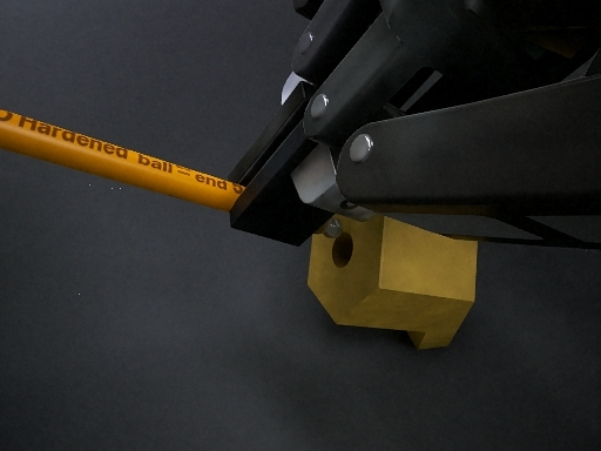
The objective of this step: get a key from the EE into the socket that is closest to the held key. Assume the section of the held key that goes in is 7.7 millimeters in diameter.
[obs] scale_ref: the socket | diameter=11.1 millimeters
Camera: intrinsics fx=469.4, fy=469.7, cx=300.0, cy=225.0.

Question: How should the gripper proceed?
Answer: Swing the key's tail end 4° down in the image and 4° away from the camera, pivoting on its leading end. Move the key 6 mm down in the image. Then push it straight in.
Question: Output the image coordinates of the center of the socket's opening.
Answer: x=342, y=249
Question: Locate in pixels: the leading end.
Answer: x=338, y=229
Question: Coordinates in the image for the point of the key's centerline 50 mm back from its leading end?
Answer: x=178, y=182
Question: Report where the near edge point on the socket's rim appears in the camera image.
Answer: x=352, y=251
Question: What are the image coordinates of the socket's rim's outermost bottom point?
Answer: x=338, y=267
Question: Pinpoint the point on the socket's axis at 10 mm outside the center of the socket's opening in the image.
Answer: x=313, y=244
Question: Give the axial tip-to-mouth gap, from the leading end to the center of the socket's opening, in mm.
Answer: 2 mm
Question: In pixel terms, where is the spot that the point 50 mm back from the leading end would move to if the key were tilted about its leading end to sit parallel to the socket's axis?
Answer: x=171, y=196
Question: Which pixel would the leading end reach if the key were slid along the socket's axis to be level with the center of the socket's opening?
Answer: x=343, y=230
